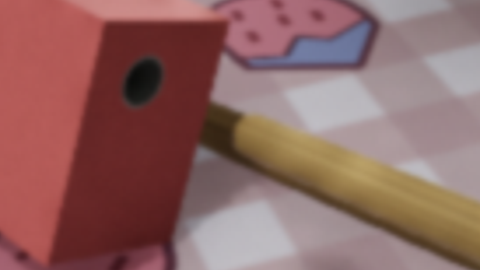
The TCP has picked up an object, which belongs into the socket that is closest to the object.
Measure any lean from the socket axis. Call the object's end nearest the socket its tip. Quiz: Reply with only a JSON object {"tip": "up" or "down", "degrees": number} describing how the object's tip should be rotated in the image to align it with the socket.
{"tip": "up", "degrees": 4}
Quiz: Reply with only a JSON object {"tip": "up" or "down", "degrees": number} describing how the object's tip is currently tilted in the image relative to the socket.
{"tip": "down", "degrees": 4}
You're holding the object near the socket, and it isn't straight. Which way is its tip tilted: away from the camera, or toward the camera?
away
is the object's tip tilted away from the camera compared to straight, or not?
yes
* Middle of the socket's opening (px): (143, 82)
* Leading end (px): (243, 131)
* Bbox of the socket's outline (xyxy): [124, 58, 161, 105]
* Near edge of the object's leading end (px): (231, 125)
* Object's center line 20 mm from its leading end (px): (381, 189)
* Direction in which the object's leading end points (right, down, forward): [-0.67, -0.29, 0.68]
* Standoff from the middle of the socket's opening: 17.2 mm
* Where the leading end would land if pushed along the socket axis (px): (145, 78)
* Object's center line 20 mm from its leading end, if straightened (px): (378, 204)
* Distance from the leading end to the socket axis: 0.5 mm
